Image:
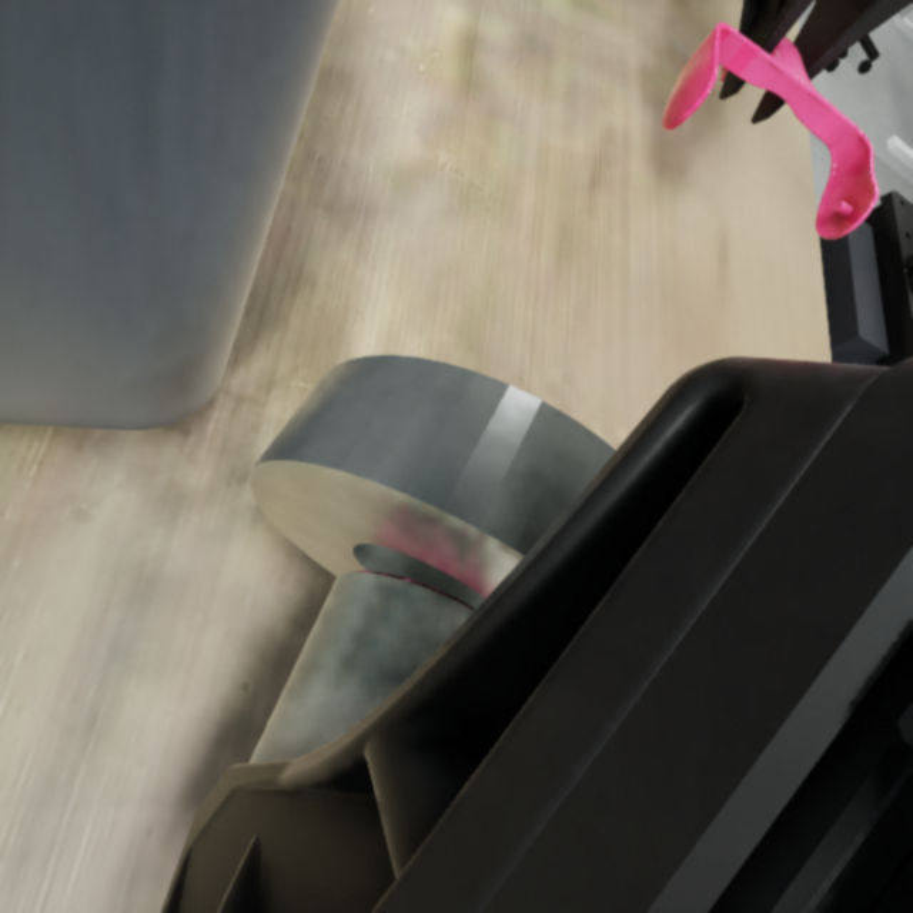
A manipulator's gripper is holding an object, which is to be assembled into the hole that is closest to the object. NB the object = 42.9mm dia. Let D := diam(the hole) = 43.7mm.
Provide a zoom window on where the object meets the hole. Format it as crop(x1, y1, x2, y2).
crop(270, 480, 590, 800)
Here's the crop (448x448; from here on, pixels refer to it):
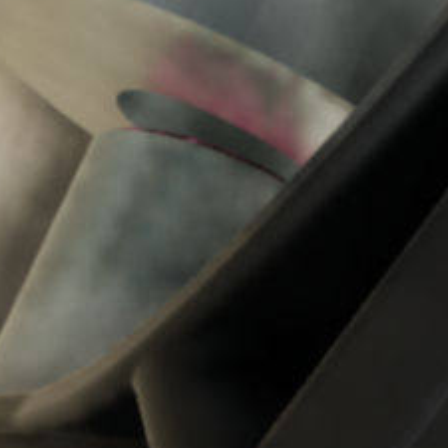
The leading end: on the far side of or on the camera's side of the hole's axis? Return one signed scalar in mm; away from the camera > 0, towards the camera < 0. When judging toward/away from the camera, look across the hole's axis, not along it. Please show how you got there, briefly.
Leading end at (209, 181), hole at (223, 157)
Gap along the axis ≈ 5.1 mm
Pushed straight in, it lands at (222, 156)
Its miss has a component of 0.4 px towards the camera
Scale that way ≈ 1.32 px/mm
Offset = 0.4 / 1.32 = 0.3 mm
Answer: -0.3
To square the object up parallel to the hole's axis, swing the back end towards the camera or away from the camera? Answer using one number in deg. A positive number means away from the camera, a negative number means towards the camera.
4
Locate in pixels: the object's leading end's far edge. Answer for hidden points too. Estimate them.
(196, 208)
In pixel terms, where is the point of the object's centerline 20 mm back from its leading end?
(165, 299)
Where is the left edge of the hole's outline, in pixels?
(116, 99)
